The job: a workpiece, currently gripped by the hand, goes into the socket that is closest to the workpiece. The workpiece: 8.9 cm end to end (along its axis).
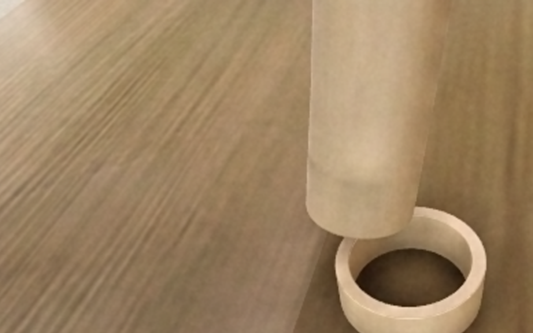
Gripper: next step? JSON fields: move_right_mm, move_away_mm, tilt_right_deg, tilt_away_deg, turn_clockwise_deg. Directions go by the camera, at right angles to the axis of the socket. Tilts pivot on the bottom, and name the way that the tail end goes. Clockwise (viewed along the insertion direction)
{"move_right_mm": 12.8, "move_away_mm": -13.1, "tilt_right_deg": -9, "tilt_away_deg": -9, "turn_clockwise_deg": 0}
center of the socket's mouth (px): [409, 257]
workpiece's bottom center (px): [359, 208]
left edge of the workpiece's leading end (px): [306, 204]
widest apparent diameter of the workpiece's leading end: 107 px
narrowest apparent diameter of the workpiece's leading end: 60 px
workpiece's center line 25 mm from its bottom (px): [368, 124]
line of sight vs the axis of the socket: 42 degrees
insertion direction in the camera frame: [0.08, 0.64, 0.76]
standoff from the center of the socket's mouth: 7.0 mm
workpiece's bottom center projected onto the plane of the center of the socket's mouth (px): [361, 226]
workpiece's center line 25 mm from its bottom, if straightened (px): [352, 132]
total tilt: 12 degrees
